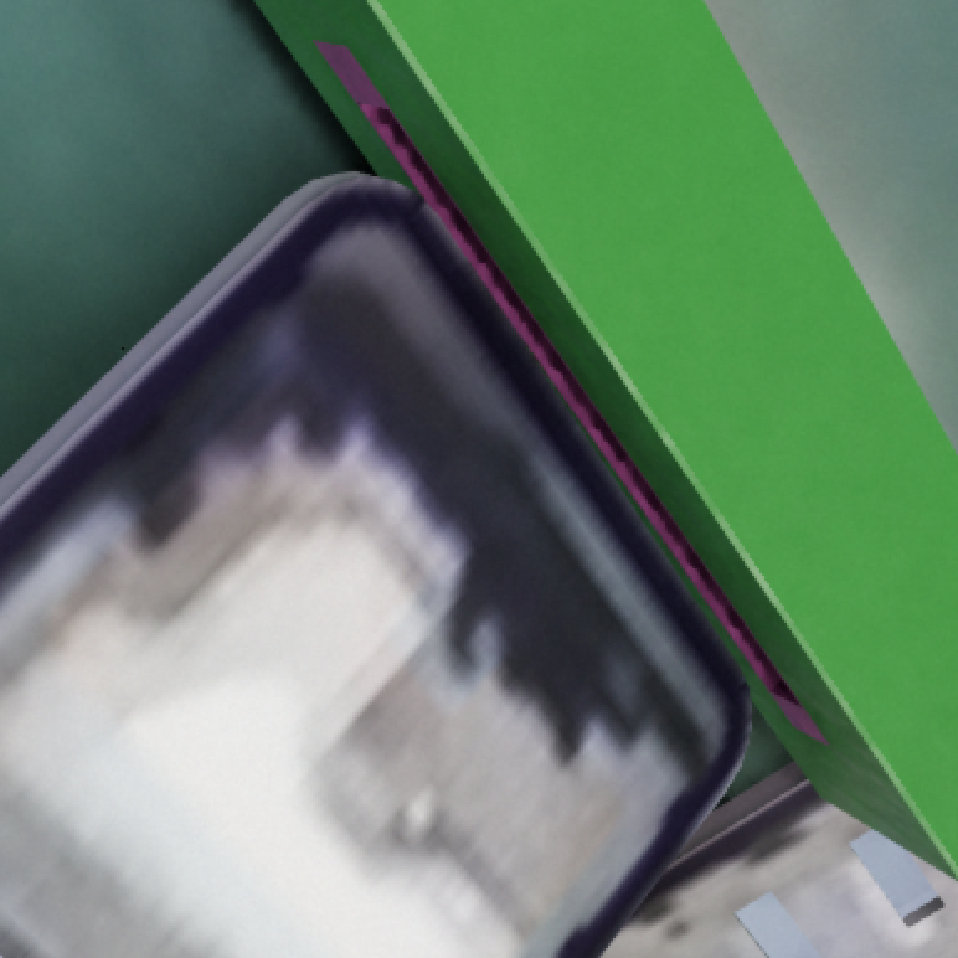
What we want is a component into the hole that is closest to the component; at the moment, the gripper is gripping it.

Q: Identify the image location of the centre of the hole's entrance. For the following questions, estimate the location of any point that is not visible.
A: (603, 437)
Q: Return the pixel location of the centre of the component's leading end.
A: (592, 455)
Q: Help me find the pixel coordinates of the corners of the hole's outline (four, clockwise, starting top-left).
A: (359, 105), (388, 109), (803, 709), (770, 691)
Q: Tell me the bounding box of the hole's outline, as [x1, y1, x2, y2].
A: [359, 105, 803, 709]
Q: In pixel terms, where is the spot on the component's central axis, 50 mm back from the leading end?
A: (221, 884)
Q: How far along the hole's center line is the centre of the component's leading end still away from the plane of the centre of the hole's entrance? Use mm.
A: 2 mm
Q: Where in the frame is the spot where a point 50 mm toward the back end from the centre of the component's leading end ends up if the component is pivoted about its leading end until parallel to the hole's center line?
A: (196, 858)
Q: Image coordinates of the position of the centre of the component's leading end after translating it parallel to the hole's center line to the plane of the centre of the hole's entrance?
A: (607, 440)
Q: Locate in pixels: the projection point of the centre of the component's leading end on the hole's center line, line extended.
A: (588, 452)
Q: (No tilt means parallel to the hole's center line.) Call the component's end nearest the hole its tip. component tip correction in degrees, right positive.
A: 3
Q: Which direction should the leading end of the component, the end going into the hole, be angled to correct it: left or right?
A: right
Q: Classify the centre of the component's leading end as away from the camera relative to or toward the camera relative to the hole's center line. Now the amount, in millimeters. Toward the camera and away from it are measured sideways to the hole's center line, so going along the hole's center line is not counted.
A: 0 mm
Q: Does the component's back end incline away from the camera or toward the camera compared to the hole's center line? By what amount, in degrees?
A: toward, 7°
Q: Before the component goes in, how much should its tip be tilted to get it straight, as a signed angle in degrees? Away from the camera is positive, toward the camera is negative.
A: -7°
